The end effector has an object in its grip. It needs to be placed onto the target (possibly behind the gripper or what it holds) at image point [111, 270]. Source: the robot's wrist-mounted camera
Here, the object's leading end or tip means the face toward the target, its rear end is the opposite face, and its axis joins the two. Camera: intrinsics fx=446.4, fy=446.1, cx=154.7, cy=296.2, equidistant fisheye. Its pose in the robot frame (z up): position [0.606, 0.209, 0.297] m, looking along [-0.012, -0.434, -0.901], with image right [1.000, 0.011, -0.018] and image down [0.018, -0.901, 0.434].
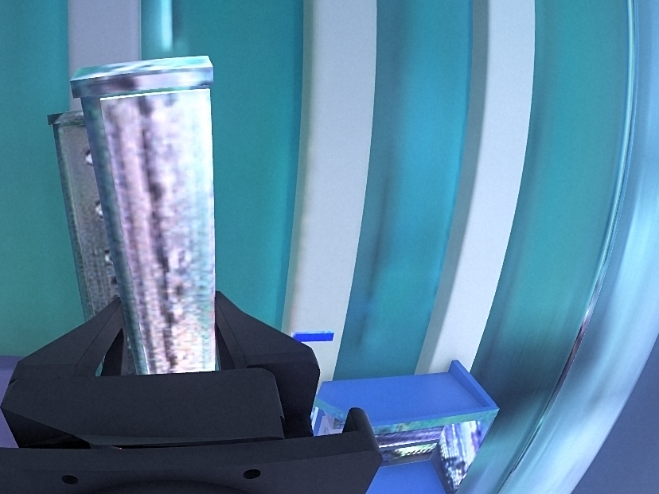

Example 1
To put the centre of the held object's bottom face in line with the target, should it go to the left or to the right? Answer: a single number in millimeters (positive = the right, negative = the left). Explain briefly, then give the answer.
Leading end at [167, 285], target at [111, 270]
Gap along the axis ≈ 69.6 mm
Pushed straight on, it lands at [166, 234]
Its miss has a component of 48.9 px to the right
Scale that way ≈ 1.76 px/mm
Offset = 48.9 / 1.76 = 27.8 mm
Final answer: -27.8
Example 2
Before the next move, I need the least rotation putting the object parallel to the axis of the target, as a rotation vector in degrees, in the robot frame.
[-19, -1, 0]
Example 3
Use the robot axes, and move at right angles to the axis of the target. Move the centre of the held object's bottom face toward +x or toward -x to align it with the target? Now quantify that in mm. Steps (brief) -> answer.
Move to the right ≈ -27.8 mm, along [0.99, -0.15, 0.00]
Move further from the camera ≈ 26.7 mm, along [-0.15, -0.99, 0.00]
x: -27.8 × 0.99 + 26.7 × -0.15 = -31.5 mm
Final answer: -x, 31.5 mm
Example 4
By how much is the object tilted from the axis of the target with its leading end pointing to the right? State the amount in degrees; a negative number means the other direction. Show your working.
Leading end at [167, 285]
10 mm back along its center line: [167, 302]
If it were straight, that would be at [167, 295]
The difference has a component of 1.6 px to the right
At about 2.51 px/mm, that's 1.6 / 2.51 = 0.6 mm
Its rear end leans asin(0.6 / 10) = 3° that way, so its leading end points to the left
Final answer: -3
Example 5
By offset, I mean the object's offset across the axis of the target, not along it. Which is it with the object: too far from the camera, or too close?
Too close to the camera, 26.7 mm.
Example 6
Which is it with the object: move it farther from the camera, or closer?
Move it farther from the camera, 26.7 mm.
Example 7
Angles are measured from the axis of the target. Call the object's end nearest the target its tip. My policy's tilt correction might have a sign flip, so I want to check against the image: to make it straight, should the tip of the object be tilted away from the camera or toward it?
The tip should be tilted away from the camera.
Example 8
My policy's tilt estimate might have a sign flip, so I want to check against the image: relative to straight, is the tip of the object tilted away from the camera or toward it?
The tip is tilted toward the camera.
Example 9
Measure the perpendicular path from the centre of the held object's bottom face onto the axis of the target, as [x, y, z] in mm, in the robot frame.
[-31.4, -22.3, 0.0]
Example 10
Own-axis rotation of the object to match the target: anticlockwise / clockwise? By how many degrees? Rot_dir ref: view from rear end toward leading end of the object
0 deg
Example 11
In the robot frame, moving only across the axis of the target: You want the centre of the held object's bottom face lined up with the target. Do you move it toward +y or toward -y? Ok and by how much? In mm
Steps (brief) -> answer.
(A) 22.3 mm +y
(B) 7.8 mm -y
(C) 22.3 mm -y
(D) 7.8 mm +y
Move to the right ≈ -27.8 mm, along [0.99, -0.15, 0.00]
Move further from the camera ≈ 26.7 mm, along [-0.15, -0.99, 0.00]
y: -27.8 × -0.15 + 26.7 × -0.99 = -22.3 mm
Final answer: C
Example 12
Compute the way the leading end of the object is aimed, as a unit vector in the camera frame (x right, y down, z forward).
[0.00, -0.70, 0.72]
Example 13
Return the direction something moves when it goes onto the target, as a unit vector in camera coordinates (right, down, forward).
[0.02, -0.43, 0.90]
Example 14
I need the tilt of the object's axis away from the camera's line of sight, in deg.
43 deg
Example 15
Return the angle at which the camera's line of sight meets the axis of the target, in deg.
23 deg
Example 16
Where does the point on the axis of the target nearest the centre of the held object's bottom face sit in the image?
[94, 330]
